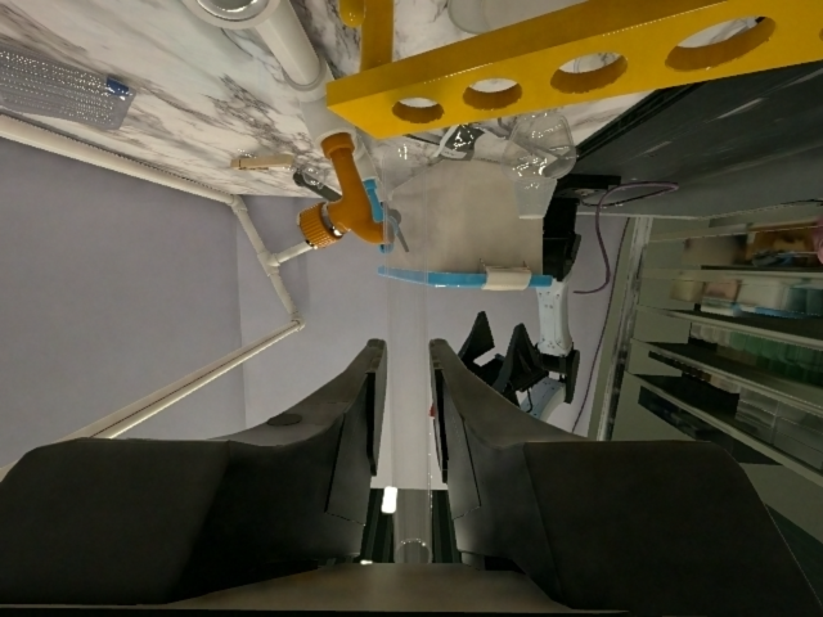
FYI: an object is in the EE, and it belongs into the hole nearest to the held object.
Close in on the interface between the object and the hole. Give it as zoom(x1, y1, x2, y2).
zoom(280, 40, 570, 330)
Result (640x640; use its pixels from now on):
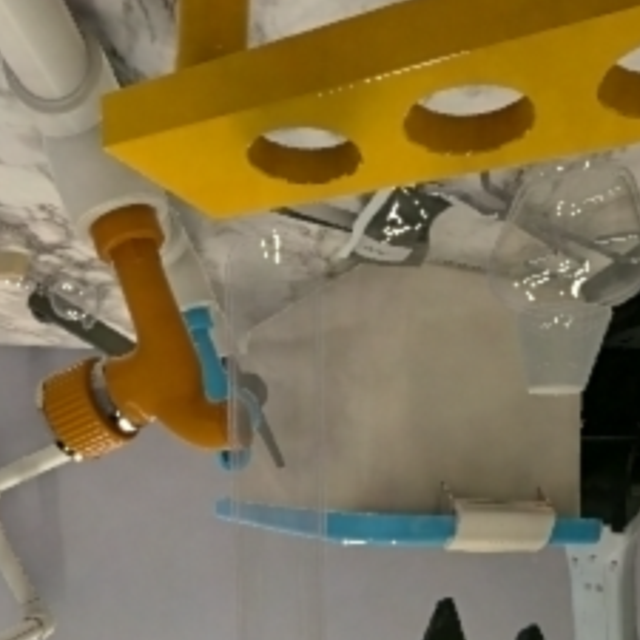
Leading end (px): (272, 228)
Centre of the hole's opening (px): (304, 158)
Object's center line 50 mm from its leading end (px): (278, 482)
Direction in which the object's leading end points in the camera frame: [-0.02, -0.99, -0.11]
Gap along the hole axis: 13.0 mm
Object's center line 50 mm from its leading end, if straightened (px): (262, 482)
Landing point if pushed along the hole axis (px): (274, 158)

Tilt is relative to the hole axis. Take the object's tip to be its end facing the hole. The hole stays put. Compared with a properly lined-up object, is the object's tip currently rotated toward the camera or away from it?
The tip is rotated 2° away from the camera.

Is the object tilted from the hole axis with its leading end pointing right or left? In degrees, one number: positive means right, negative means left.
-4

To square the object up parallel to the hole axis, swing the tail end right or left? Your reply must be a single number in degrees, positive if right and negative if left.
-4
